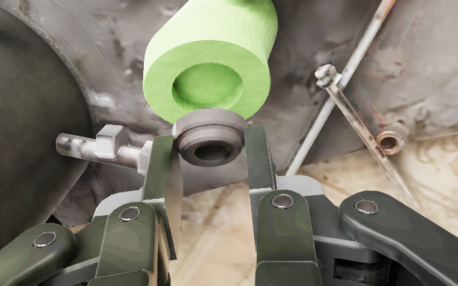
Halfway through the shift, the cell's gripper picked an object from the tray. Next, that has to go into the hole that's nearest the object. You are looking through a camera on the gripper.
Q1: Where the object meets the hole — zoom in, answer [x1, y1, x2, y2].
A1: [120, 20, 280, 180]
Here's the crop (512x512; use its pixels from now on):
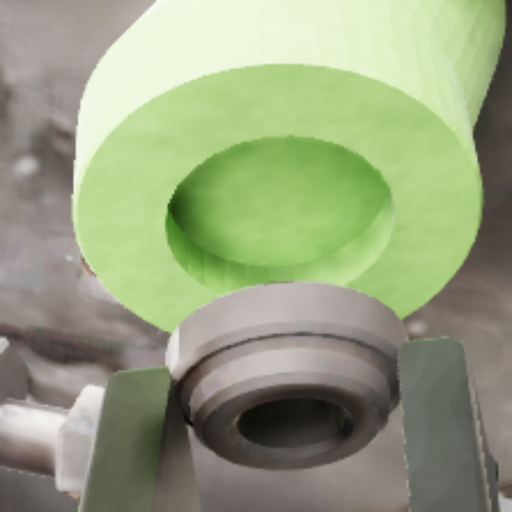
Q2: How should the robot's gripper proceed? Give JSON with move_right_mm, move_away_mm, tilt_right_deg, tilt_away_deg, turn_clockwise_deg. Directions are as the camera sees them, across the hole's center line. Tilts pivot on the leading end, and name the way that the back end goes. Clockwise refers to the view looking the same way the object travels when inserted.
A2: {"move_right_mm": 0.1, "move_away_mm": -0.5, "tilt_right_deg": 1, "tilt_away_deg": -8, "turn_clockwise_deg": 0}
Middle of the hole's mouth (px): [280, 224]
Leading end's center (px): [287, 345]
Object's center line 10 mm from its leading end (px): [291, 429]
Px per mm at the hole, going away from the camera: 6.4
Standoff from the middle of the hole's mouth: 17.4 mm
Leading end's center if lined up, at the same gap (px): [288, 342]
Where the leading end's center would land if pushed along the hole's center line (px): [279, 228]
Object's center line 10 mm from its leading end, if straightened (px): [292, 422]
